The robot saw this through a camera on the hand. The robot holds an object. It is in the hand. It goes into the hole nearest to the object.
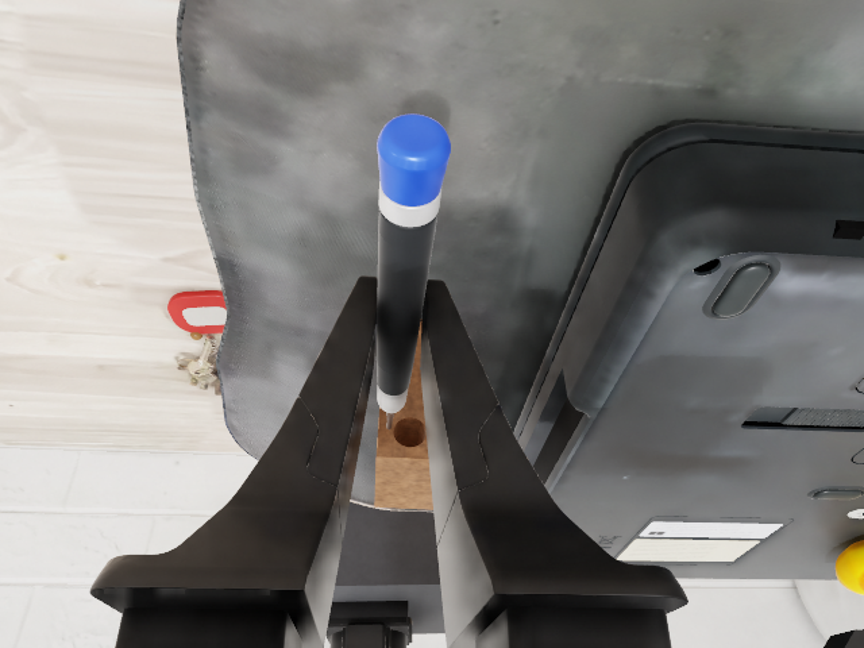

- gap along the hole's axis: 1 mm
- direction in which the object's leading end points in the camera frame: [-0.09, 0.54, 0.83]
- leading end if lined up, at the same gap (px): (410, 430)
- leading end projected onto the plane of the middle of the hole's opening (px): (388, 431)
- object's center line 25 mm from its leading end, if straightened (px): (391, 384)
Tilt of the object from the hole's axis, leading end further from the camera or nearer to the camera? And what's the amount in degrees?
further, 4°
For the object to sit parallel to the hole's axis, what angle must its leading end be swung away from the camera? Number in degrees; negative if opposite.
-4
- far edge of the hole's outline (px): (411, 417)
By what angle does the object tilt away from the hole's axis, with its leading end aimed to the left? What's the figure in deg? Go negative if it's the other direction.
1
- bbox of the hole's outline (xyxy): [393, 417, 426, 447]
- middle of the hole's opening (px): (410, 432)
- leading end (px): (389, 429)
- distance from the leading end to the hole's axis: 6 mm
